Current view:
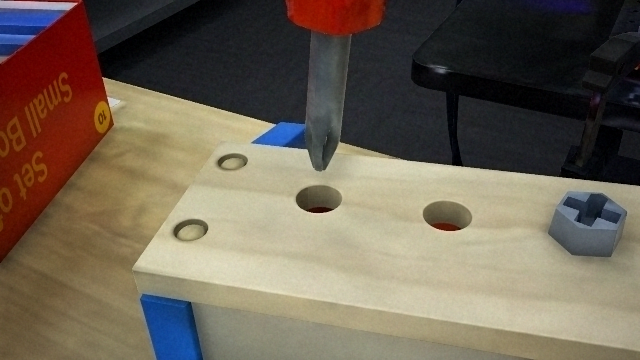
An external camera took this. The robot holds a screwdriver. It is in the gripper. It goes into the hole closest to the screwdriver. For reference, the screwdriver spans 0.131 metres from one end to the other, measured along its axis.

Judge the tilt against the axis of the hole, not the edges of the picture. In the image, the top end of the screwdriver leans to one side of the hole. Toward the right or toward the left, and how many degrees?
Toward the right, 5.3°
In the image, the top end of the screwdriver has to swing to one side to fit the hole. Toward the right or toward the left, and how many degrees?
Toward the left, 5.3°
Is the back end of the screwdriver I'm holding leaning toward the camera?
Yes.
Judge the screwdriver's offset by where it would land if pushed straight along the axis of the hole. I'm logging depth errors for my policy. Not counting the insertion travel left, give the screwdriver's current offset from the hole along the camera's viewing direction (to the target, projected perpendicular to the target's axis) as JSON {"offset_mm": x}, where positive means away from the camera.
{"offset_mm": -3}
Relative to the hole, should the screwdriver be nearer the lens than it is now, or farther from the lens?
Farther
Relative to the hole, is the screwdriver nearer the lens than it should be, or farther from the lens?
Nearer
